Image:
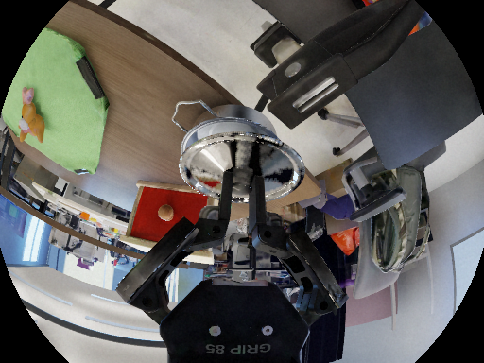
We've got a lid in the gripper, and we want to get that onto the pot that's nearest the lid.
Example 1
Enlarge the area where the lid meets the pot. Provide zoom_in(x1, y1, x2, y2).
zoom_in(80, 0, 340, 260)
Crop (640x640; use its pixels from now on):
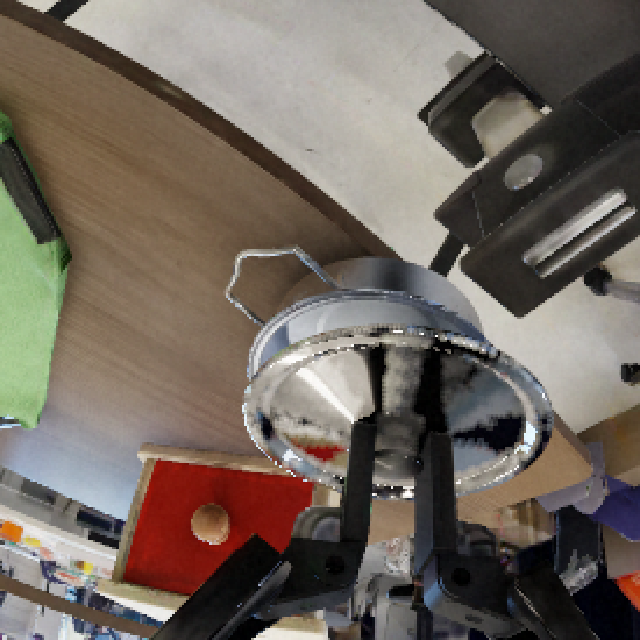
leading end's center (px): (397, 431)
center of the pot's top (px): (373, 392)
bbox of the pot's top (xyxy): [247, 291, 502, 456]
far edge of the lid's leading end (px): (389, 486)
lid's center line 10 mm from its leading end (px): (395, 459)
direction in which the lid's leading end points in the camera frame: [0.05, -0.87, 0.50]
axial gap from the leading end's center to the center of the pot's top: 26.8 mm
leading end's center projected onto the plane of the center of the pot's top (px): (400, 369)
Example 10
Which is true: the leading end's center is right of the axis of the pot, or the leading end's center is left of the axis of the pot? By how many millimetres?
right, 9.5 mm
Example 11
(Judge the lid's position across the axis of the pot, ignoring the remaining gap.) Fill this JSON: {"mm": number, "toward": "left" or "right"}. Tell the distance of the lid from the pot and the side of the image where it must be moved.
{"mm": 9.5, "toward": "left"}
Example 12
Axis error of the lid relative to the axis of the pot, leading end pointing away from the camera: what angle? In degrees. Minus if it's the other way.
-1.6
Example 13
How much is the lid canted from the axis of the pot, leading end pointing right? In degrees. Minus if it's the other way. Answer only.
+0.2
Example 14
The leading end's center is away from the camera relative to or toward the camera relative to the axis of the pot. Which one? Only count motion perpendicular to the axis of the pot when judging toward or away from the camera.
toward
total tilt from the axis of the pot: 1.6°
